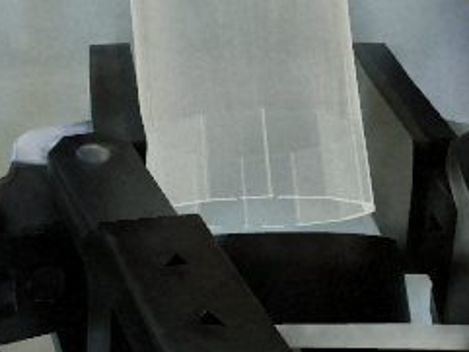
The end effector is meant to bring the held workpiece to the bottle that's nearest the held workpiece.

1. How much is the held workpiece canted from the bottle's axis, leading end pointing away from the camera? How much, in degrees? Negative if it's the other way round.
0
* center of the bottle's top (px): [257, 214]
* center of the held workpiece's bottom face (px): [260, 246]
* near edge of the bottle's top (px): [255, 197]
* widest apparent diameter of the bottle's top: 232 px
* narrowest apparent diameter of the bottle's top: 30 px
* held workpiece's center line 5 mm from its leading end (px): [263, 281]
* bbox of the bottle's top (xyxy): [143, 197, 374, 228]
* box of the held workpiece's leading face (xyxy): [129, 231, 398, 257]
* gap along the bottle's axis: 4.5 mm
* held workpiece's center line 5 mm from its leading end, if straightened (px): [264, 281]
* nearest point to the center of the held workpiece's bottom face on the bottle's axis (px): [260, 245]
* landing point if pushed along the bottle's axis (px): [258, 215]
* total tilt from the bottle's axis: 1°
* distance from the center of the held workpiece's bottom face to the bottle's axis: 1.6 mm
